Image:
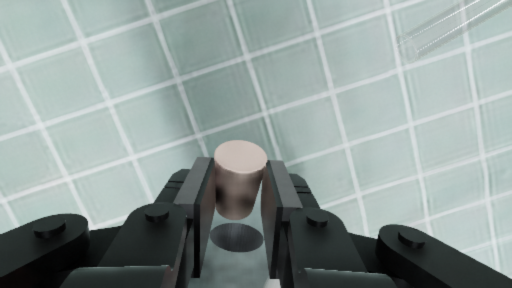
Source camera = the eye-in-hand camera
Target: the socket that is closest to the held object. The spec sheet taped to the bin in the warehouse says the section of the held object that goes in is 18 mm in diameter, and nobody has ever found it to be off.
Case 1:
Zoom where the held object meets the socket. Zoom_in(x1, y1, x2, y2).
zoom_in(150, 88, 350, 288)
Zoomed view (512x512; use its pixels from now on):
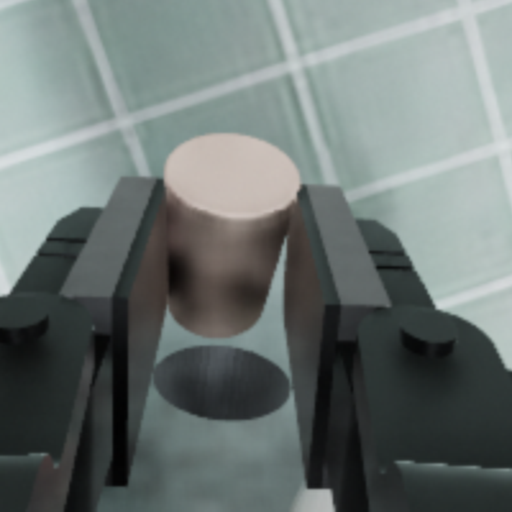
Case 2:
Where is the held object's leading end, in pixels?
(215, 300)
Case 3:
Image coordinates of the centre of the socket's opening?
(222, 379)
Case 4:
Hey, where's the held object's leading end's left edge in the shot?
(166, 294)
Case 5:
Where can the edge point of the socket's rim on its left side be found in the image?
(153, 371)
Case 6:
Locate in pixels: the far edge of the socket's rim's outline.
(226, 346)
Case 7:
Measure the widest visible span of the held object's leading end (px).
99 px
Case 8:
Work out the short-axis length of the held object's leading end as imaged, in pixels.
76 px
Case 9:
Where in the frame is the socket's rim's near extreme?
(218, 420)
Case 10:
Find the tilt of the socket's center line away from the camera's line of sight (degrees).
60 degrees
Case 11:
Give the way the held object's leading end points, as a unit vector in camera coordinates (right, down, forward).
[-0.14, 0.81, 0.58]
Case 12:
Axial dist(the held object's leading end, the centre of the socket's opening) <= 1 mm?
No
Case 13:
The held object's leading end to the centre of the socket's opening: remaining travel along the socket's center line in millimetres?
9.8 mm
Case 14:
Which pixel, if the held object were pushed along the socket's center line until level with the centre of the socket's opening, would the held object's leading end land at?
(208, 355)
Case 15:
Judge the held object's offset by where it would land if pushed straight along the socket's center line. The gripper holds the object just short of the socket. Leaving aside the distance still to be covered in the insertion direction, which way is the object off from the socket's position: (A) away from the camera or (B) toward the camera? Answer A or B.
A
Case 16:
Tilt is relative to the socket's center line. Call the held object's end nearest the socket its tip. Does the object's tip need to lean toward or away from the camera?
It needs to lean toward the camera.
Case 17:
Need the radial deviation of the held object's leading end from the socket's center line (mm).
7.4 mm
